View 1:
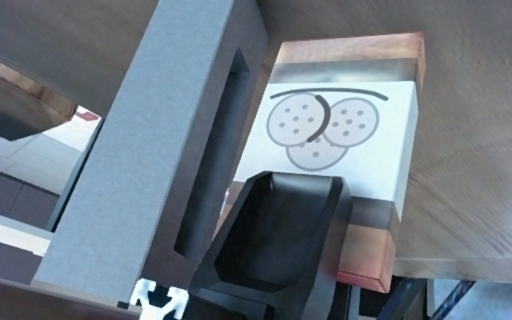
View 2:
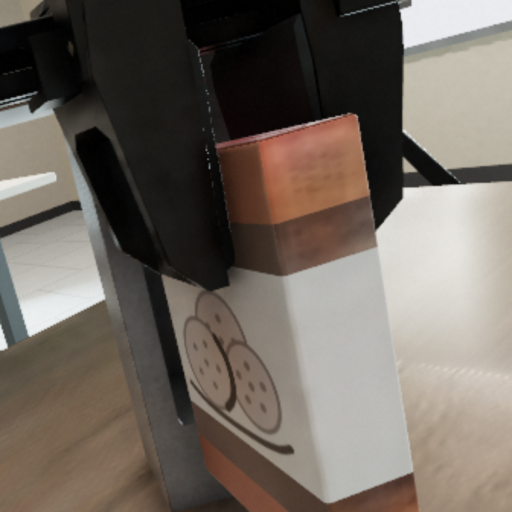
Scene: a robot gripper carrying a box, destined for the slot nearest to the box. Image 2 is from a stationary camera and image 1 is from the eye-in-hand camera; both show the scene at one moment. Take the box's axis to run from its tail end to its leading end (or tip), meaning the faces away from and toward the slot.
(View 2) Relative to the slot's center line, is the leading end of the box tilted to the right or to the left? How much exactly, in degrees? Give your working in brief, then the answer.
Leading end at [203, 318]
30 mm back along its center line: [283, 351]
If it were straight, that would be at [262, 370]
The difference has a component of 19.8 px to the right
At about 5.52 px/mm, that's 19.8 / 5.52 = 3.6 mm
Its tail end leans asin(3.6 / 30) = 7° that way, so its leading end points to the left
Answer: Left, 7°
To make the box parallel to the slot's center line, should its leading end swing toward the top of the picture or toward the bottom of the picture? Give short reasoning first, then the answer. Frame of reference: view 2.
Leading end at [203, 318]
30 mm back along its center line: [283, 351]
If it were straight, that would be at [262, 370]
The difference has a component of 17.5 px toward the top of the picture
At about 5.28 px/mm, that's 17.5 / 5.28 = 3.3 mm
Its tail end leans asin(3.3 / 30) = 6° that way, so its leading end points toward the bottom of the picture
Answer: Up
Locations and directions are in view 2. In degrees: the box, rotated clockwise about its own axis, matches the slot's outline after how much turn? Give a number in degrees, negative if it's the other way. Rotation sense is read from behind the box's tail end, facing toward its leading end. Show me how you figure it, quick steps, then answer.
Across its leading end, its midline runs from [167, 156] to [235, 463]
Matched to the slot, that would run from [165, 157] to [238, 462]
So it's rolled about 1° clockwise
Answer: -1
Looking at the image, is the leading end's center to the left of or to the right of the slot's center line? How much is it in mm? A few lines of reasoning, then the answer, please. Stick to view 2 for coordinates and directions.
Leading end at [203, 318], slot at [181, 288]
Gap along the axis ≈ 14.4 mm
Pushed straight in, it lands at [183, 300]
Its miss has a component of 3.4 px to the right
Scale that way ≈ 3.85 px/mm
Offset = 3.4 / 3.85 = 0.9 mm
Answer: Right, 0.9 mm
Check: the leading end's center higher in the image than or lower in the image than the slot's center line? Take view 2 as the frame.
Lower
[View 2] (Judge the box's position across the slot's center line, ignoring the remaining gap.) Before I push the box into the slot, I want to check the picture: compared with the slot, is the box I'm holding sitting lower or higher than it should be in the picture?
lower
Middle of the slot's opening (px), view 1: [218, 146]
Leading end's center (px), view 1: [259, 141]
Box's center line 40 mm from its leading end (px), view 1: [383, 149]
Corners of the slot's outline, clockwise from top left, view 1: [237, 43], [250, 73], [196, 263], [172, 250]
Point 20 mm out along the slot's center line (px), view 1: [273, 151]
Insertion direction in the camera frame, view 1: [-0.94, -0.08, 0.34]
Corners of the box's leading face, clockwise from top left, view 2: [134, 166], [200, 147], [264, 452], [206, 473]
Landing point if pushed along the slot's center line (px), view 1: [220, 138]
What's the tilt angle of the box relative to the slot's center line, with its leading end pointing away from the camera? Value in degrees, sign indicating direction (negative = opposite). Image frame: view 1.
9
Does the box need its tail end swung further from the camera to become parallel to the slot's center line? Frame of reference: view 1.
Yes
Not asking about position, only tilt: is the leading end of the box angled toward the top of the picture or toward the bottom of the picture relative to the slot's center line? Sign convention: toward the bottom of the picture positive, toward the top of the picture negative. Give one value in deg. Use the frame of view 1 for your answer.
0
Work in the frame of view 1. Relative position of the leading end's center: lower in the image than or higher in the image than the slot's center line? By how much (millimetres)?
Higher, 2.9 mm
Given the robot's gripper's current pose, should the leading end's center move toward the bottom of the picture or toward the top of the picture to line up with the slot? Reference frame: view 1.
Down
